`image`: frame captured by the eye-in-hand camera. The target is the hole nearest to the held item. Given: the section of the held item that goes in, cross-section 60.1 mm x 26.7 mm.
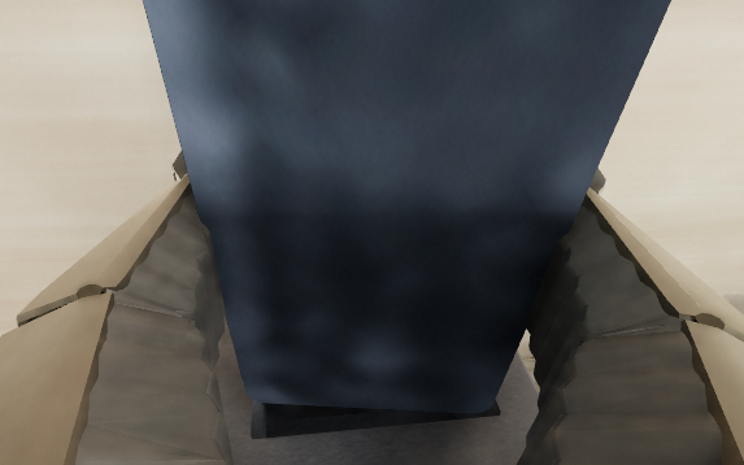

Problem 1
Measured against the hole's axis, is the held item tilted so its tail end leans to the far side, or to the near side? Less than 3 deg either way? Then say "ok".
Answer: Near side
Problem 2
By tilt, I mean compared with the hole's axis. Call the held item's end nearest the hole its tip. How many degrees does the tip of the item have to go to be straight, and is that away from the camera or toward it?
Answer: 4°, toward the camera
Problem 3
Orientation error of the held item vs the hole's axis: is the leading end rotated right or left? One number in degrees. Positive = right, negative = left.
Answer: -1
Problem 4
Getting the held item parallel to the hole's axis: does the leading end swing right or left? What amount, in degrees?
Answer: Right, 1 deg
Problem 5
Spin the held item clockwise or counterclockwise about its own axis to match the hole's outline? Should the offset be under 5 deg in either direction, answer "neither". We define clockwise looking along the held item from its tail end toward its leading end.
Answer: Counterclockwise
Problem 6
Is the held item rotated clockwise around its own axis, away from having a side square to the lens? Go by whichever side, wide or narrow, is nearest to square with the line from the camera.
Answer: No
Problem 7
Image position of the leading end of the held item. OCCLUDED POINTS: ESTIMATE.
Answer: [368, 364]
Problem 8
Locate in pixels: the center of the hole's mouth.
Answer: [369, 380]
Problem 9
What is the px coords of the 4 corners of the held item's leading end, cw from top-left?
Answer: [269, 321], [469, 329], [485, 416], [252, 405]
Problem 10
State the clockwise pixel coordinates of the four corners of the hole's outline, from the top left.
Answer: [253, 349], [467, 331], [502, 415], [250, 439]
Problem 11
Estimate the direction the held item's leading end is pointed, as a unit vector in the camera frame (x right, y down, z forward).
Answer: [0.00, 0.74, 0.67]
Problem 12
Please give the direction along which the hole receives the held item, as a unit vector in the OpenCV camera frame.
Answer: [0.01, 0.79, 0.62]
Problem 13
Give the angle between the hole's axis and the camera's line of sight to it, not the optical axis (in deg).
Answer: 39 deg
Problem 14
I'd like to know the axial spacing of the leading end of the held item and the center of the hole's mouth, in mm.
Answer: 5.5 mm
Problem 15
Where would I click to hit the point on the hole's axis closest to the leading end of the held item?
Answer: [370, 366]
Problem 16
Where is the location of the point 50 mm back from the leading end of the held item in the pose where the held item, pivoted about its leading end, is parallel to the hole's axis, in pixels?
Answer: [375, 198]
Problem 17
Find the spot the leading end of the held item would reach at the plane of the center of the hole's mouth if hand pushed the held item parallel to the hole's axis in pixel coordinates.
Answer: [367, 378]
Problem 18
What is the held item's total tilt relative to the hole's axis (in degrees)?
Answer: 4 deg
